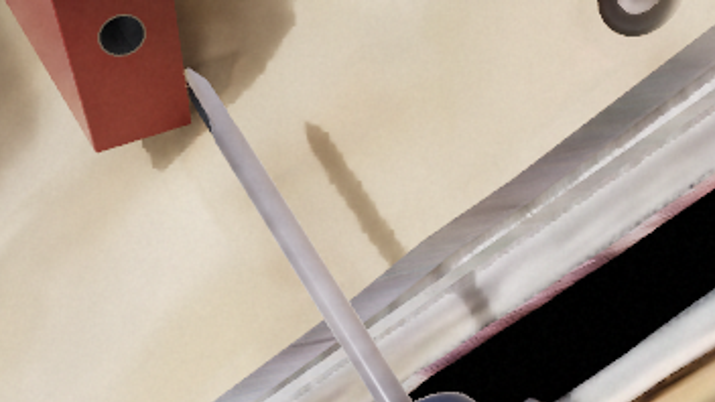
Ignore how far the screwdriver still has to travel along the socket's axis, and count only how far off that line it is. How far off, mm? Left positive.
-6 mm
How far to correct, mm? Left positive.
6 mm
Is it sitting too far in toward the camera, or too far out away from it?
Too far in toward the camera
